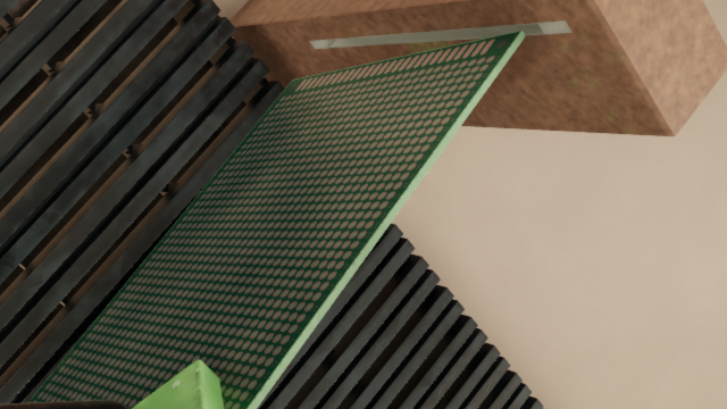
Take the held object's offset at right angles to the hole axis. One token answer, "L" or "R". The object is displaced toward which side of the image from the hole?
L
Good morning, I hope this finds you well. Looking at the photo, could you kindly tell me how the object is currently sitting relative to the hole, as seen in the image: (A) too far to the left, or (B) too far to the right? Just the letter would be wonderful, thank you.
A
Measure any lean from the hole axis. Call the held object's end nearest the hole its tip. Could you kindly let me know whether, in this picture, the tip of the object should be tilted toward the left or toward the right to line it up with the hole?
The tip should be tilted toward the right.
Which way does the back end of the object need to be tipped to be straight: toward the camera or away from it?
The back end needs to be tipped away from the camera.
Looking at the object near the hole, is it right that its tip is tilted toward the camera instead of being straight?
No
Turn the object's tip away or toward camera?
toward
